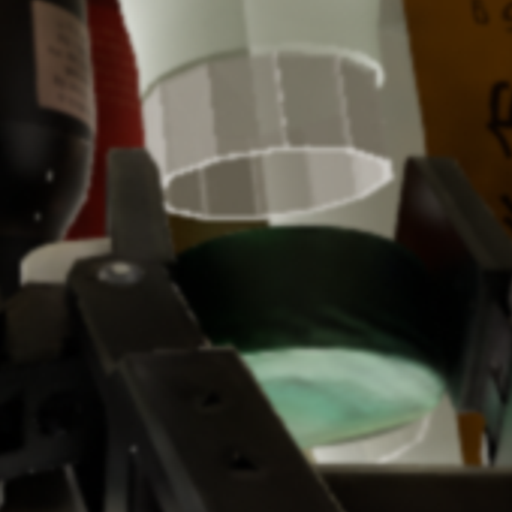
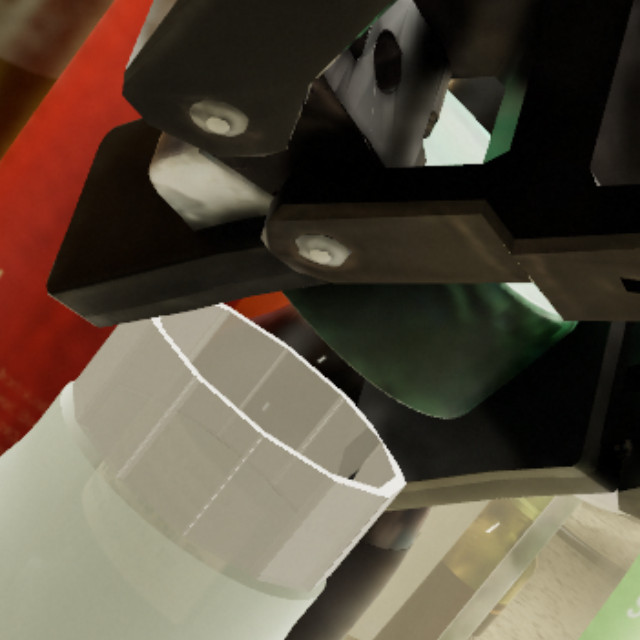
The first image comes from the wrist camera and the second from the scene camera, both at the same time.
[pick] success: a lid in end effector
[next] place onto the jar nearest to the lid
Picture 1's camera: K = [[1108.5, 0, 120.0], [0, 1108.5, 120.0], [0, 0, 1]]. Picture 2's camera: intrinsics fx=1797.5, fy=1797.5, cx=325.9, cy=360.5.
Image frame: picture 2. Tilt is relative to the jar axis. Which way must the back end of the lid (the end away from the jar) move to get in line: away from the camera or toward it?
Away from the camera
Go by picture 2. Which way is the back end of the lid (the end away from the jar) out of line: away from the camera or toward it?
Toward it
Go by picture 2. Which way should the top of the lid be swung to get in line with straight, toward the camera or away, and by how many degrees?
Away from the camera, 9°
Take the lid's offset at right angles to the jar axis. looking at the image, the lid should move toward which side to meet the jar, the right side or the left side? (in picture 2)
the right side
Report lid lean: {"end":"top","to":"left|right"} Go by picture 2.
{"end":"top","to":"right"}
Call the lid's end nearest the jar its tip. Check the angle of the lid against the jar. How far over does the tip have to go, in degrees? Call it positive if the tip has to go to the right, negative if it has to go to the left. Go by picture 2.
+11°
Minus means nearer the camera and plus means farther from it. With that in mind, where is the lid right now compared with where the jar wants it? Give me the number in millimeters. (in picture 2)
+2.1 mm
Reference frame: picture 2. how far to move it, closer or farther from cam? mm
closer, 2.1 mm
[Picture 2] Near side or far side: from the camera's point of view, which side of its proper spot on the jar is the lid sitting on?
Far side
